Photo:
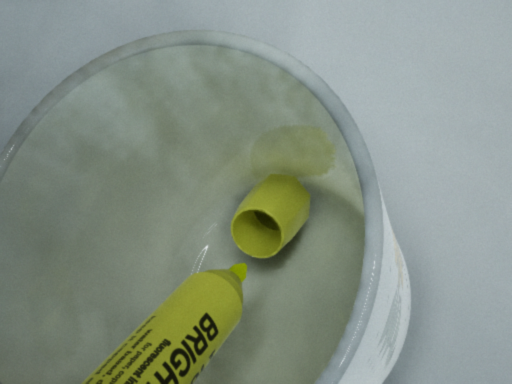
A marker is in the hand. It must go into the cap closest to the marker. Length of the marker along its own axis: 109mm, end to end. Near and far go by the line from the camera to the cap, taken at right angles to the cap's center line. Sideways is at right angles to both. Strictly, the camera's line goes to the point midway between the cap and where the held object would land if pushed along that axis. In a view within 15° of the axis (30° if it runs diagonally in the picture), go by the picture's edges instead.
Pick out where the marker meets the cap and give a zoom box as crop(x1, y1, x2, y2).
crop(190, 190, 350, 350)
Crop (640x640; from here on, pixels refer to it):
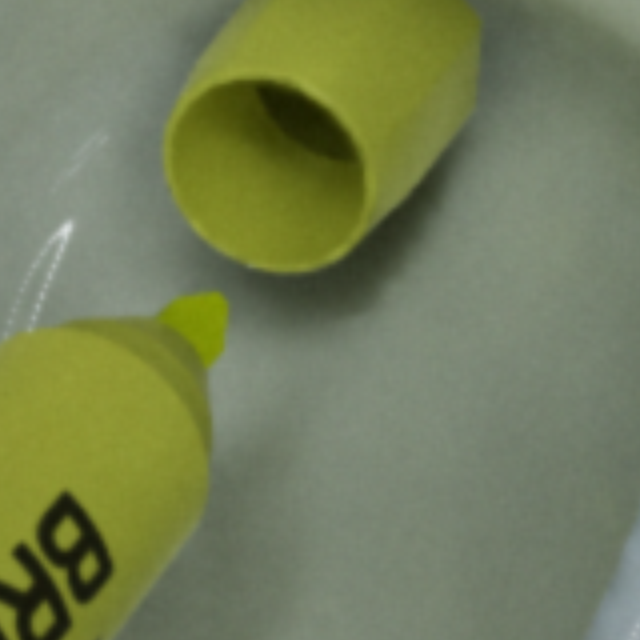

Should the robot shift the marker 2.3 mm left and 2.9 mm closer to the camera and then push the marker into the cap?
No. That move goes the wrong way. Swing the marker's back end 3 degrees right and 2 degrees closer to the camera, pivoting on its leading end. Shift the marker 2.3 mm left and 2.9 mm farther from the camera. Then guide it straight in.

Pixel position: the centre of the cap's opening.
(266, 173)

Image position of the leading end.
(204, 311)

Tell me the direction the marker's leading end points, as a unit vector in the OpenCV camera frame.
[0.40, -0.39, 0.83]

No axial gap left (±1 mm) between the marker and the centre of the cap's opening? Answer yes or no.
No

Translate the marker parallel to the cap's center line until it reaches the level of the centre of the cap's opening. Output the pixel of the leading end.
(314, 165)

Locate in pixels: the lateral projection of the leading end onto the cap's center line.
(153, 318)
